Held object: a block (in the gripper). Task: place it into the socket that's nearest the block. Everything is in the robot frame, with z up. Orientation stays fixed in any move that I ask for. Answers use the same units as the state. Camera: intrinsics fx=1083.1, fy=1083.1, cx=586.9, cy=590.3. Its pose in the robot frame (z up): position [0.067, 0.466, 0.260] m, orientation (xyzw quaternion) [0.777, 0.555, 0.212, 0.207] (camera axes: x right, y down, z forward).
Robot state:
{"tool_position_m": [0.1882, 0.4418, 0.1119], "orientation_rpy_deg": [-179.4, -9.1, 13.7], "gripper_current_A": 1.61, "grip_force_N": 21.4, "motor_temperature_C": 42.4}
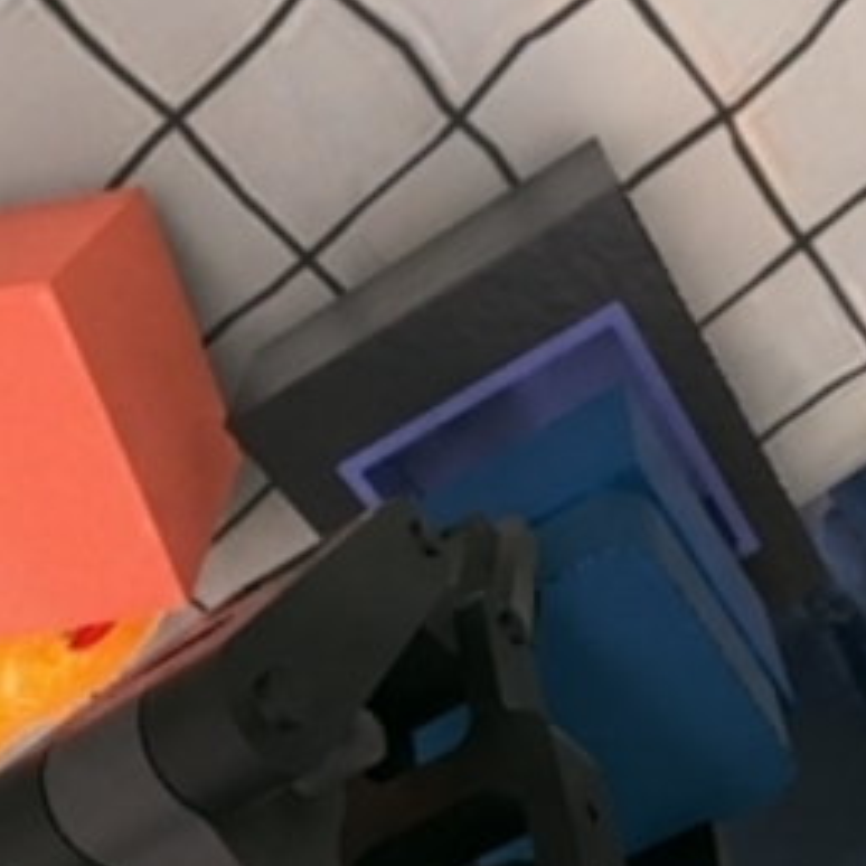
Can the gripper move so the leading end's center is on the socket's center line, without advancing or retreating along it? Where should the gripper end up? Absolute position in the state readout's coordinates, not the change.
[0.1873, 0.4411, 0.1119]
